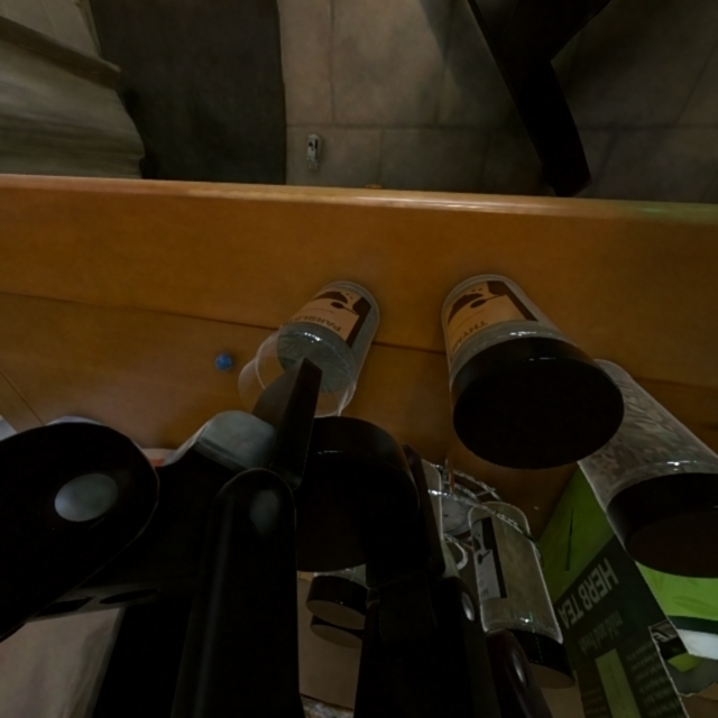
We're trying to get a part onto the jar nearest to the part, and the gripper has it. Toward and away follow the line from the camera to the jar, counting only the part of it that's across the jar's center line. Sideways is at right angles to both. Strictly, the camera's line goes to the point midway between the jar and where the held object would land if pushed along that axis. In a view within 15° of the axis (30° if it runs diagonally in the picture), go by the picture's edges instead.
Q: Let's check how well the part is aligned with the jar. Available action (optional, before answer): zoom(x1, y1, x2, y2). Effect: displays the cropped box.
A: zoom(190, 260, 520, 590)
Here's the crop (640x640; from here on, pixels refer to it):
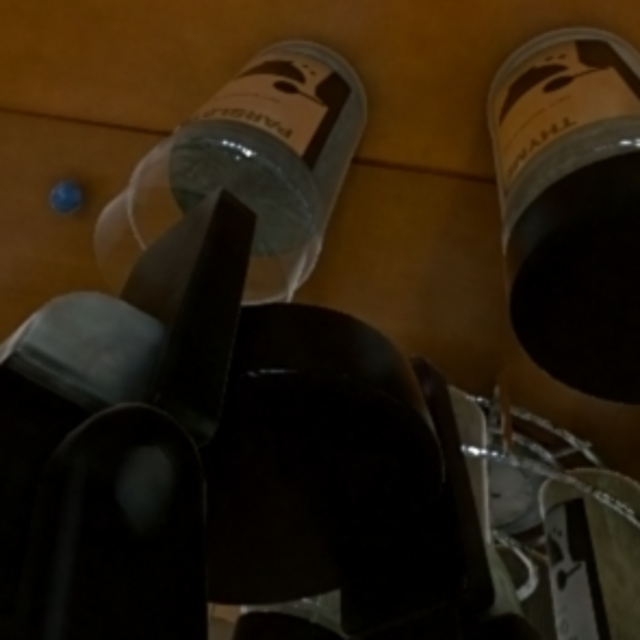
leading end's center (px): x=273, y=424
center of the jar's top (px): x=218, y=232
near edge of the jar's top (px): x=249, y=153
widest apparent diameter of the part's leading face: 305 px
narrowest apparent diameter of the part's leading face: 218 px
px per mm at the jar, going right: 4.7
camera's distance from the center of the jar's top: 11.4 cm
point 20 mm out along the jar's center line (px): x=175, y=295
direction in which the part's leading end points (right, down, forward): [-0.12, -0.42, 0.90]
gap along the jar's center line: 38.7 mm
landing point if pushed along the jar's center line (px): x=328, y=260
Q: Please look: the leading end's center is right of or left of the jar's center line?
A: right
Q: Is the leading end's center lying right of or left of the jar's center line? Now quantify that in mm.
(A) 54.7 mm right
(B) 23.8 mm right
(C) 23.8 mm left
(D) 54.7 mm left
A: B
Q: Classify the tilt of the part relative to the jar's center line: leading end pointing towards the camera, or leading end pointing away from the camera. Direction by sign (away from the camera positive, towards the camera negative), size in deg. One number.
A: 14
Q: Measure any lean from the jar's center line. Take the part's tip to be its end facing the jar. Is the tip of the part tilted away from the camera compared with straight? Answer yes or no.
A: yes
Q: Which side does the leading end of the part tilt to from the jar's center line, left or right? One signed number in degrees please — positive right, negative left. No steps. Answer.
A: -14
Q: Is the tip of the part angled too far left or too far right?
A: Too far left
